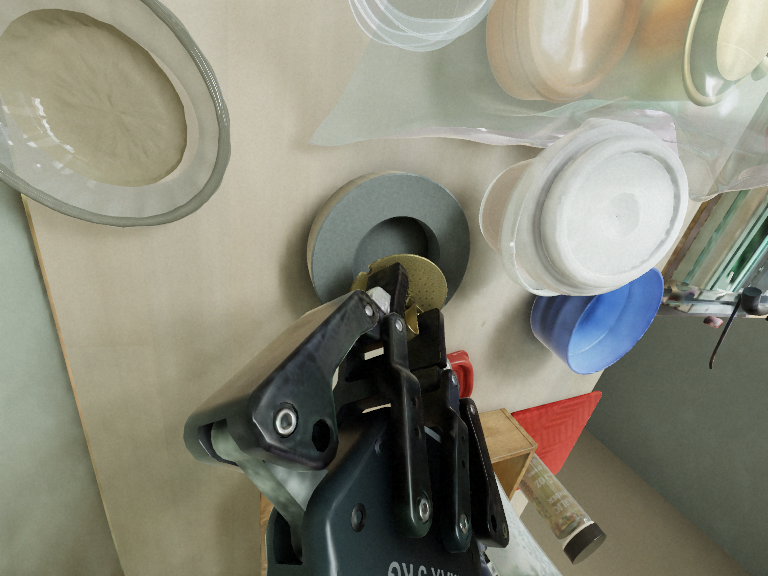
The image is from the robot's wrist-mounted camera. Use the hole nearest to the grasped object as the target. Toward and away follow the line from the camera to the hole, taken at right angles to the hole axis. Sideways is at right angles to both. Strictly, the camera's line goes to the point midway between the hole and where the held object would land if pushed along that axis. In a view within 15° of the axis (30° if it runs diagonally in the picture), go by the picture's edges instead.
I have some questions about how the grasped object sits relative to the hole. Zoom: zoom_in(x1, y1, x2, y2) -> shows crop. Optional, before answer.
zoom_in(250, 180, 470, 400)
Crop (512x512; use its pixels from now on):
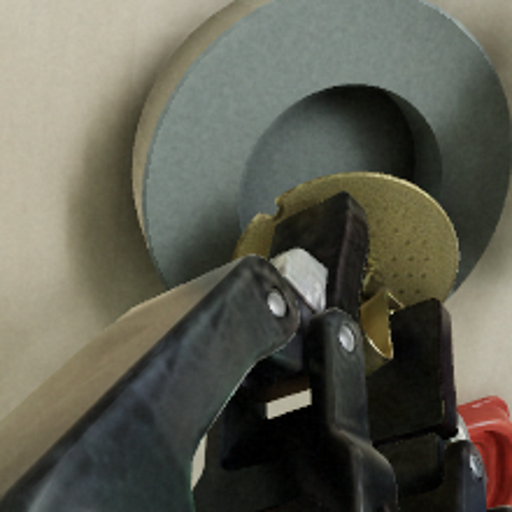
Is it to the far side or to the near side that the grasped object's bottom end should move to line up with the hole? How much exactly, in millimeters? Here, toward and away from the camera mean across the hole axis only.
near side, 5.5 mm
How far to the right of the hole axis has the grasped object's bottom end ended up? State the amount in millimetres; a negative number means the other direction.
-14.4
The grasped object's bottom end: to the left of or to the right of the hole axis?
left
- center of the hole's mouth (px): (345, 196)
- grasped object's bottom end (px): (344, 273)
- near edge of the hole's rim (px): (272, 120)
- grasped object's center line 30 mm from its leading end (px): (369, 353)
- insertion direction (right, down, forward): [-0.34, -0.41, 0.85]
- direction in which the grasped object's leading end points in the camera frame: [-0.14, -0.55, 0.82]
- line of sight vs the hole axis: 31°
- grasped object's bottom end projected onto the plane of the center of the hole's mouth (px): (319, 245)
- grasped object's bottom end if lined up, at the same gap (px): (372, 220)
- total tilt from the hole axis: 14°
